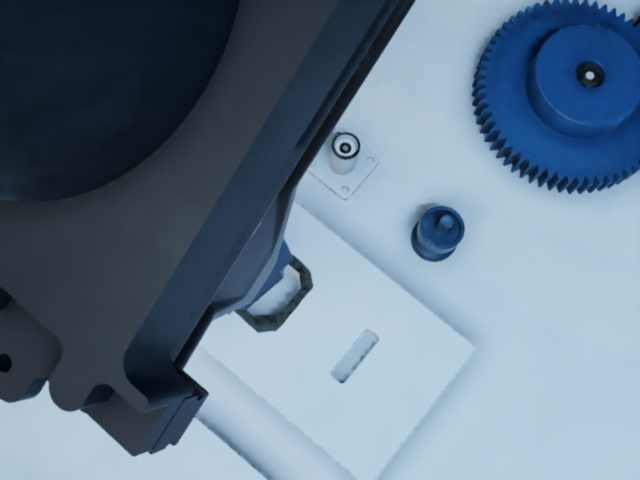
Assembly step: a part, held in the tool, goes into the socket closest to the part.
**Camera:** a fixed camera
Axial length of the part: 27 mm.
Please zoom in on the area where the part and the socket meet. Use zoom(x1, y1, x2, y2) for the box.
zoom(170, 240, 330, 400)
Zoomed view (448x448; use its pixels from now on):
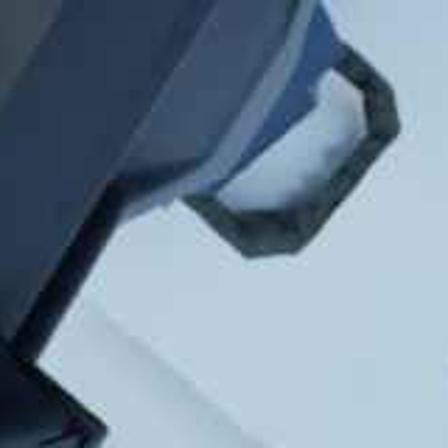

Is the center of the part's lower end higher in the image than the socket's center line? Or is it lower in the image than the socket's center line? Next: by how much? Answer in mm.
1.7 mm lower

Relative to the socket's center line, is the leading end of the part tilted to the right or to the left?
Right

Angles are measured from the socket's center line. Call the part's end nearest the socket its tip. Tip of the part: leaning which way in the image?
Right

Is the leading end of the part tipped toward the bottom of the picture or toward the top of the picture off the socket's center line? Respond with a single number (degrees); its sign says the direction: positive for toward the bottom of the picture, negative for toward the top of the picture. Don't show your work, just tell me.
6

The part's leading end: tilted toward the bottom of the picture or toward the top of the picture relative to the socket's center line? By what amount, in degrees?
6° down
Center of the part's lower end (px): (238, 121)
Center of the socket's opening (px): (294, 148)
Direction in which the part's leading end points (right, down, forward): [0.13, 0.35, 0.93]
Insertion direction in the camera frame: [-0.05, 0.24, 0.97]
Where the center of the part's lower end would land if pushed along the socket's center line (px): (243, 163)
